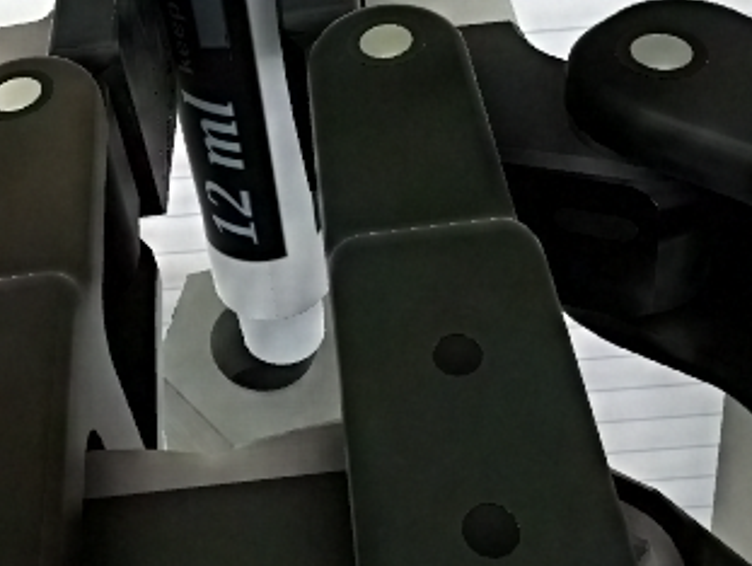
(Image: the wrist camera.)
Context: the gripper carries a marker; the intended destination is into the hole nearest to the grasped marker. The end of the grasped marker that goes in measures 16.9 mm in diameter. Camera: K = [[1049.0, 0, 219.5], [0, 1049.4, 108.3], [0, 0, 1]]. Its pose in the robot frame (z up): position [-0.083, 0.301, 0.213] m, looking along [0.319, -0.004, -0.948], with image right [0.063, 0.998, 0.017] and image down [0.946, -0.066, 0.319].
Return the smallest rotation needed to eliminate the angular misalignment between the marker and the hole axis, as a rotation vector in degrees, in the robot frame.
[-3, 12, -6]
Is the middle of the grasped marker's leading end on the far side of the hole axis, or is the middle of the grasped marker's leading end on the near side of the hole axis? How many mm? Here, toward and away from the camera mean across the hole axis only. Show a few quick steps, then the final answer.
Leading end at (284, 331), hole at (263, 341)
Gap along the axis ≈ 20.8 mm
Pushed straight in, it lands at (282, 394)
Its miss has a component of 52.1 px to the near side
Scale that way ≈ 5.51 px/mm
Offset = 52.1 / 5.51 = 9.5 mm
Answer: 9.5 mm to the near side
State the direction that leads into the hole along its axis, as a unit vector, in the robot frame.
[0.86, -0.01, -0.51]
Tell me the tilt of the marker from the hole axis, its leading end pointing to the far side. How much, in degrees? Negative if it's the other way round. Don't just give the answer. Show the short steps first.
Leading end at (284, 331)
50 mm back along its center line: (236, 59)
If it were straight, that would be at (289, 113)
The difference has a component of 60.9 px to the far side
At about 6.4 px/mm, that's 60.9 / 6.4 = 9.5 mm
Its tail end leans asin(9.5 / 50) = 11° that way, so its leading end points to the near side
Answer: -11
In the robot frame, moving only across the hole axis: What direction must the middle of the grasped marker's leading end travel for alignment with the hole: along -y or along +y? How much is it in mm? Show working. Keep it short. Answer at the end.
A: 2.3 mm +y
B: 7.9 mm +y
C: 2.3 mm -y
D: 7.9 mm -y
Move right ≈ -3.2 mm, along [0.06, 1.00, 0.07]
Move to the far side ≈ 9.5 mm, along [-0.51, 0.09, -0.86]
y: -3.2 × 1.0 + 9.5 × 0.09 = -2.3 mm
Answer: C
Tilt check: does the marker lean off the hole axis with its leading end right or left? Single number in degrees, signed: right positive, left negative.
+7
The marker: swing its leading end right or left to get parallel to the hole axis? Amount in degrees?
7° left
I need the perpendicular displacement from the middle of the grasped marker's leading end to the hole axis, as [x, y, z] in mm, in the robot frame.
[-5.0, -2.4, -8.3]
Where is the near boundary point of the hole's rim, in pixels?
(262, 391)
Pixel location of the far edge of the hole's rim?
(264, 294)
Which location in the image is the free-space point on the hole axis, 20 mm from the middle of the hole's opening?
(263, 279)
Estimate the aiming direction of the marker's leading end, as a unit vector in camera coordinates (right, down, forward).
[0.15, 0.78, 0.61]
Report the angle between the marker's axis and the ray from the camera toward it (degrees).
40
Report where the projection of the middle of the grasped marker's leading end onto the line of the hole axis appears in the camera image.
(263, 276)
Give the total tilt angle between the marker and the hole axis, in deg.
13
